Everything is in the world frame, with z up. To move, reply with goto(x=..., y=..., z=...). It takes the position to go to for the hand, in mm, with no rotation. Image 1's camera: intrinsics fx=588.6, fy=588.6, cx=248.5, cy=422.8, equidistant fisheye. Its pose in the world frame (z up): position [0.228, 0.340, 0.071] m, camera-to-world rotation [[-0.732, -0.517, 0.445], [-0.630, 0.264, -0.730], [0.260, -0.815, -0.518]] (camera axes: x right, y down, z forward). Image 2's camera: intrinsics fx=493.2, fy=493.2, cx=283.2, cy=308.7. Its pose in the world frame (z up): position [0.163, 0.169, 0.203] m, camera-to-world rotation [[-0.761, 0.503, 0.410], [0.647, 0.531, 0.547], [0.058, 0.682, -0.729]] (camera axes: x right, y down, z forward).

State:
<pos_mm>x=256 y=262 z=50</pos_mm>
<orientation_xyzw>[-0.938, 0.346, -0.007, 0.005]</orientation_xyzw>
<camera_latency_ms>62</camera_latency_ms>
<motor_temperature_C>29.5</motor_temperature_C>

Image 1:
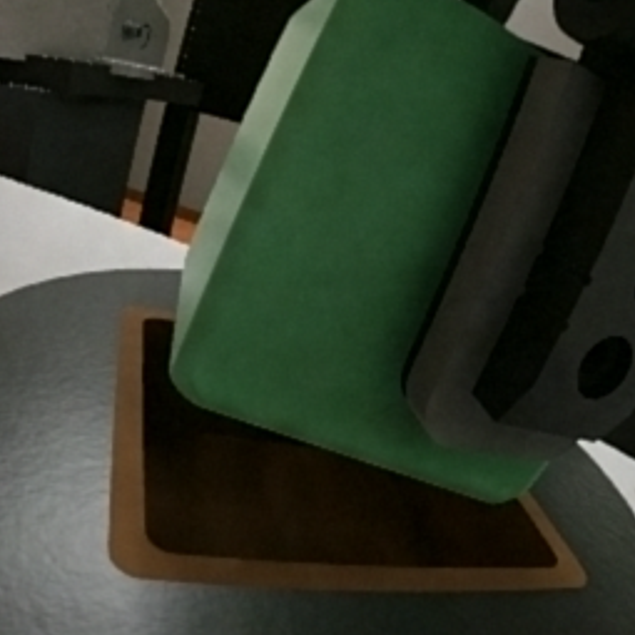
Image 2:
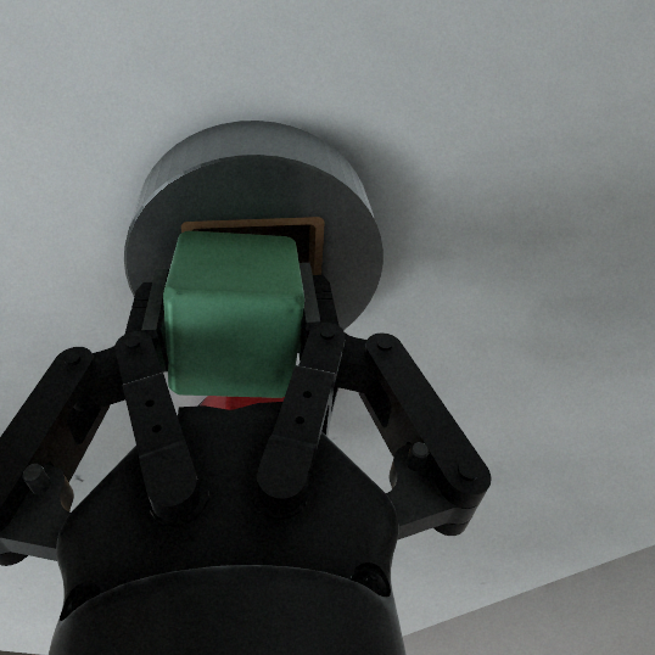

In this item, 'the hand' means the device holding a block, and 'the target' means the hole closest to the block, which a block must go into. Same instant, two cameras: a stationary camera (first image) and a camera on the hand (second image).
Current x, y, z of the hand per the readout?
x=256 y=262 z=50
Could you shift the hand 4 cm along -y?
goto(x=256, y=222, z=50)
